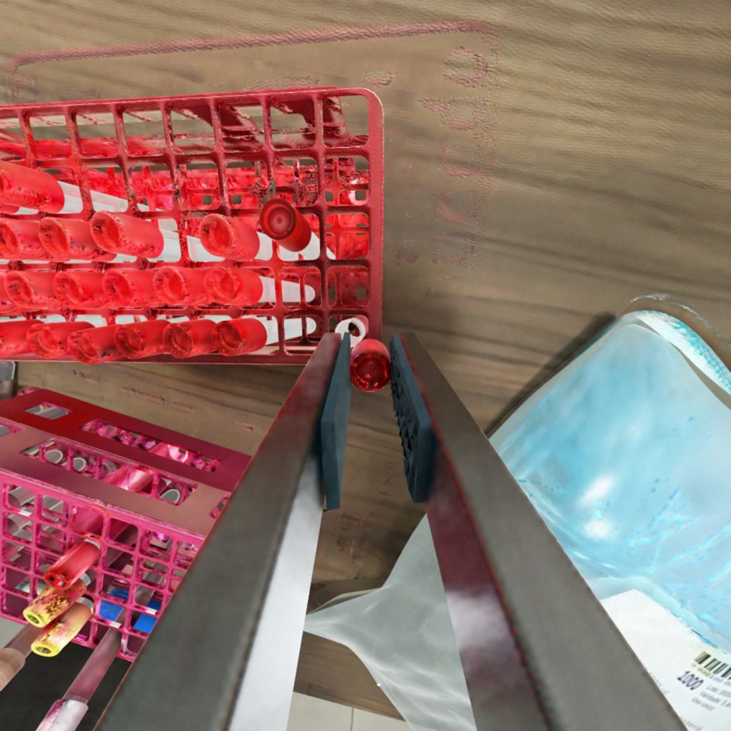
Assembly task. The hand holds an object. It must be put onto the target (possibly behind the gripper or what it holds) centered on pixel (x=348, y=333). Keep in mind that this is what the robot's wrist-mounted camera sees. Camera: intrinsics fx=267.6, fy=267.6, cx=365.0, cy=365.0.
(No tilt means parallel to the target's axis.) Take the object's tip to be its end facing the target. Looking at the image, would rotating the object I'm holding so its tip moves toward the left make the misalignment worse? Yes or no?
Yes
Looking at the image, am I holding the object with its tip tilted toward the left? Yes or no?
Yes
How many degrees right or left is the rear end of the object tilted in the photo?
4° right.
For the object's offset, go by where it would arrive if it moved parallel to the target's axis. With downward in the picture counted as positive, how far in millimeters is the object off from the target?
+8.1 mm
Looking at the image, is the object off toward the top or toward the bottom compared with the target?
It's off toward the bottom of the image.
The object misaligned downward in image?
Yes
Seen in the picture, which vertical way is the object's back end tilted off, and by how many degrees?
Down, 8°
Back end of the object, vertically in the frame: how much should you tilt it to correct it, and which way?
8°, up
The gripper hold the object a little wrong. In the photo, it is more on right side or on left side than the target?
Right side
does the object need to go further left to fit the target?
yes
